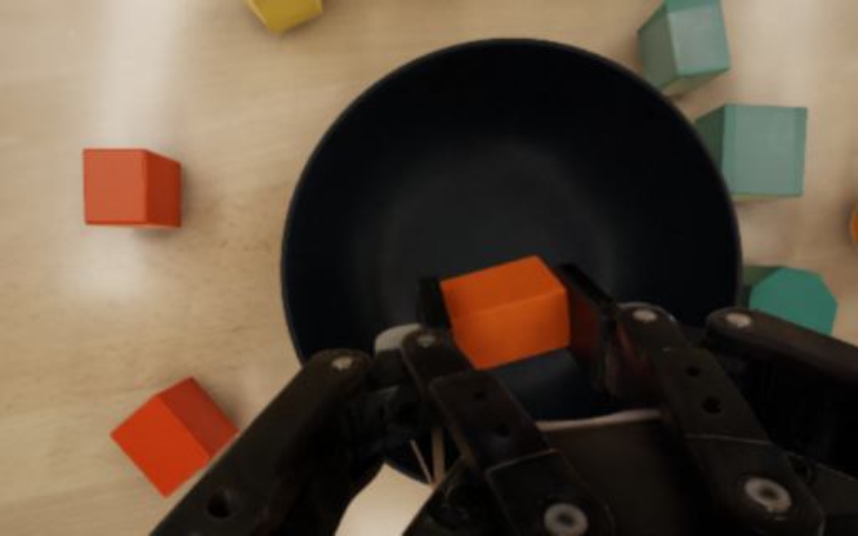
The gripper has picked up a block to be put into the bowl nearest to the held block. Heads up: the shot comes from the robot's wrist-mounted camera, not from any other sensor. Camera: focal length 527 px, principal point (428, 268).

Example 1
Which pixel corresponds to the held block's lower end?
(487, 295)
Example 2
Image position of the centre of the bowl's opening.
(511, 271)
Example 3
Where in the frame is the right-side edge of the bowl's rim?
(737, 271)
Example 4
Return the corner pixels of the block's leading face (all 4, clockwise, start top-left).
(425, 284), (536, 253), (546, 306), (439, 336)
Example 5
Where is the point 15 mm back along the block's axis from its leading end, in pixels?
(497, 314)
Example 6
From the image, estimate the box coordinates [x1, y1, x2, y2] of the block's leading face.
[425, 253, 546, 336]
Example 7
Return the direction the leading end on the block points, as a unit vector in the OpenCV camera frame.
[-0.10, -0.33, 0.94]
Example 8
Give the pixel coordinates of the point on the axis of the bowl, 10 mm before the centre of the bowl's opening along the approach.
(516, 272)
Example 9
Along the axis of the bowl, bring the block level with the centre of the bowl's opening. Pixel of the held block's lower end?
(481, 291)
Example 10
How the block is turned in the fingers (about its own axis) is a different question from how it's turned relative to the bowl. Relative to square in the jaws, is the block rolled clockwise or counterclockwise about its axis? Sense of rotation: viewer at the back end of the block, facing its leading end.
Counterclockwise
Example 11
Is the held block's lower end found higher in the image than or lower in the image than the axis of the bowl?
Lower
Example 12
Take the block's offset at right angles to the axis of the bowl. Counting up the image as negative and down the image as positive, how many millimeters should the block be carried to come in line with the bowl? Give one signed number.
-7.3 mm
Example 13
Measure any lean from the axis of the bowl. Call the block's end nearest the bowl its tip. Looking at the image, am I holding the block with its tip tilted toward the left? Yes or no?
Yes
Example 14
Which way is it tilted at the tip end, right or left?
left
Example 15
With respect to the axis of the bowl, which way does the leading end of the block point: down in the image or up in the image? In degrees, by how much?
18° up
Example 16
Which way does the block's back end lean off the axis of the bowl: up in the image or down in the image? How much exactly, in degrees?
18° down
